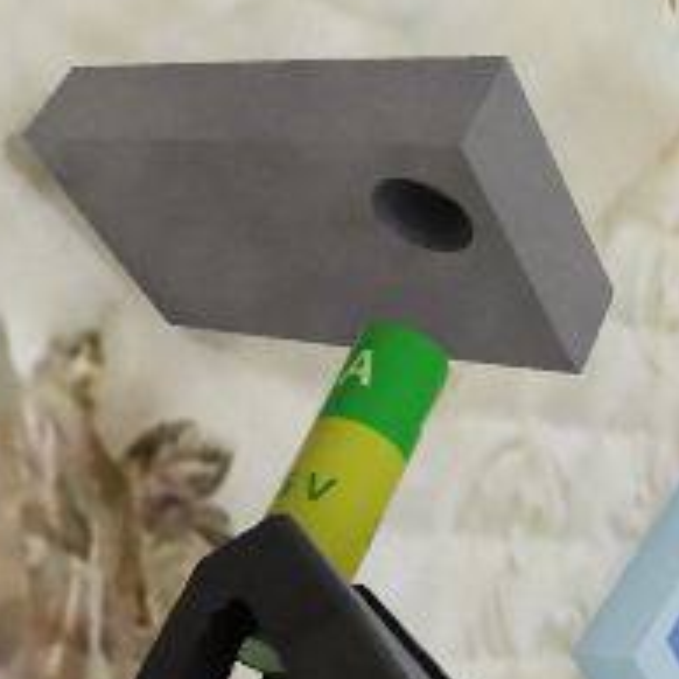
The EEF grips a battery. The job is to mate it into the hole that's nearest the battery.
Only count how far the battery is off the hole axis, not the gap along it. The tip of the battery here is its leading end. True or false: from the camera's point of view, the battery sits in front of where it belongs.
True
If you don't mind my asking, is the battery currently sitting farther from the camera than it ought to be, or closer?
closer
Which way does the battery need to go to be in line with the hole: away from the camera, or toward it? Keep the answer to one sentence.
It needs to go away from the camera.
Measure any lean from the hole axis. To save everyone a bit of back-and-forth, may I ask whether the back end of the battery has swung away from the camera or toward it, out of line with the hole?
Toward
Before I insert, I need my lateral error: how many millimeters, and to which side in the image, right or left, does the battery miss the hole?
6.8 mm, right
